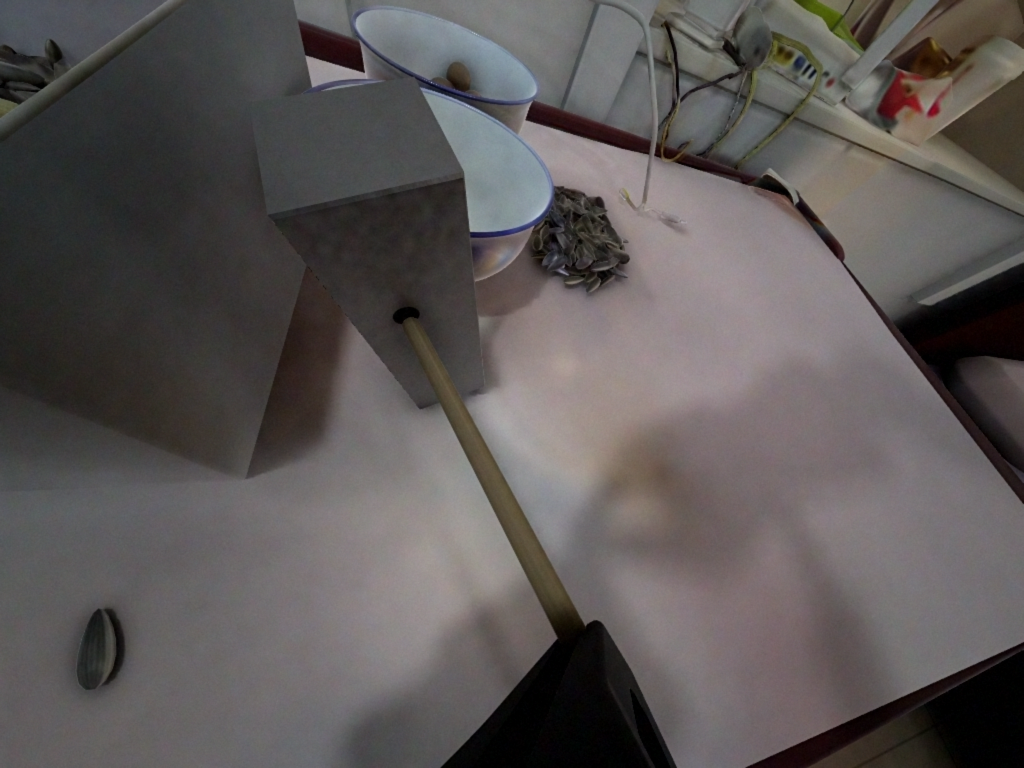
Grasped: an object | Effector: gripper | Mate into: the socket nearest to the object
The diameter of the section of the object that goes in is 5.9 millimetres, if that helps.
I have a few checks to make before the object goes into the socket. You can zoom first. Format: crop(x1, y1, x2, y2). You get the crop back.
crop(380, 290, 480, 390)
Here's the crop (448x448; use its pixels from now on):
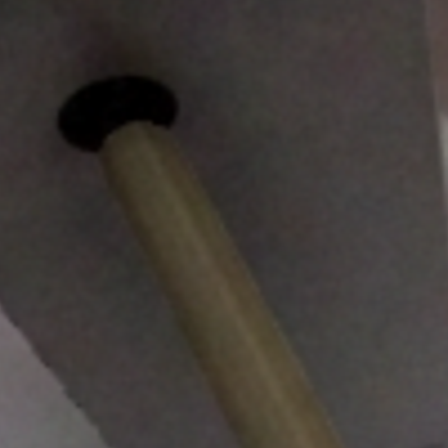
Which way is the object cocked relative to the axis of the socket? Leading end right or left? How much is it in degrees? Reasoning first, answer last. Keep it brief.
Leading end at (129, 138)
10 mm back along its center line: (188, 252)
If it were straight, that would be at (168, 255)
The difference has a component of 20.1 px right
At about 15.13 px/mm, that's 20.1 / 15.13 = 1.3 mm
Its back end leans asin(1.3 / 10) = 7° that way, so its leading end points left
Final answer: Left, 7 deg
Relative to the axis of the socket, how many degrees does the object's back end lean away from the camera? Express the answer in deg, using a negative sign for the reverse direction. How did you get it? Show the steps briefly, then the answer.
If it were straight, the object would be seen about 53° from end-on
It's seen about 56° from end-on
Its back end leans 56 - 53 = 3° away from the camera, so its leading end points towards the camera
Final answer: 3
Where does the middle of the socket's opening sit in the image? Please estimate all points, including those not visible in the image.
(118, 115)
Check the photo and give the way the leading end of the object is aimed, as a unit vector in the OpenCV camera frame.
[-0.49, -0.83, 0.26]
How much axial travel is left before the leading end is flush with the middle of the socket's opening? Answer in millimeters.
1.6 mm
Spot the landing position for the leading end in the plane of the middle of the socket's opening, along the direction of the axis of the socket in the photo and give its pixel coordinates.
(123, 120)
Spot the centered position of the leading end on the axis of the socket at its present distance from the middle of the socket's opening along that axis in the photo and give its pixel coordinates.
(124, 134)
